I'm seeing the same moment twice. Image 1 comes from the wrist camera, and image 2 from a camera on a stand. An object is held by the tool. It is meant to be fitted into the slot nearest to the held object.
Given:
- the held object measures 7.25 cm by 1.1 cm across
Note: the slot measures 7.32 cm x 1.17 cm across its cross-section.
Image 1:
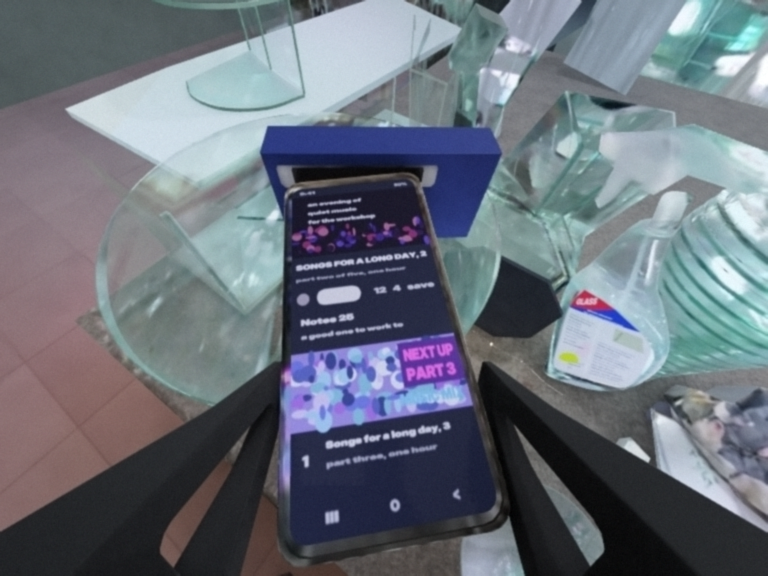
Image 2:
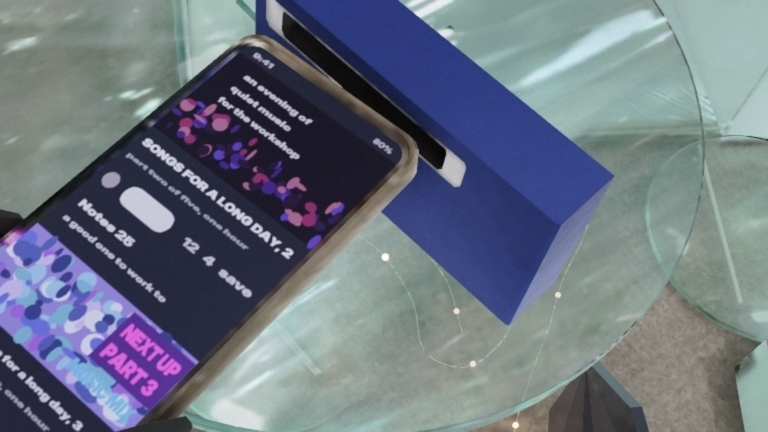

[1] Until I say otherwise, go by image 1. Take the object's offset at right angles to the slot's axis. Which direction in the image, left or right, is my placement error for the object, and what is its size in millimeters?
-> Left, 3.3 mm
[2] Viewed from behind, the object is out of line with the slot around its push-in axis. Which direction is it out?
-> Counterclockwise
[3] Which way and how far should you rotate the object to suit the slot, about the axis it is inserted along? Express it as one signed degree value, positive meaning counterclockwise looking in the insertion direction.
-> -2°
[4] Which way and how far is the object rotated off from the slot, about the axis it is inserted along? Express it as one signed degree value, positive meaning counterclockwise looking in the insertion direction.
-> +2°
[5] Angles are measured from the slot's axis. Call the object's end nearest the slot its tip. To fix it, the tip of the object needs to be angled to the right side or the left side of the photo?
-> It needs to be angled to the right side.
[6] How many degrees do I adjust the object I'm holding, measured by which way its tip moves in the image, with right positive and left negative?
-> 5°
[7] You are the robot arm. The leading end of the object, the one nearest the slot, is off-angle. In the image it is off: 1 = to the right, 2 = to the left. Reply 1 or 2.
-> 2
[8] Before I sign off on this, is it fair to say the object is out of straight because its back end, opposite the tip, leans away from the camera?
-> Yes
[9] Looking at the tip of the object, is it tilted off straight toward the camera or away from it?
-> Toward
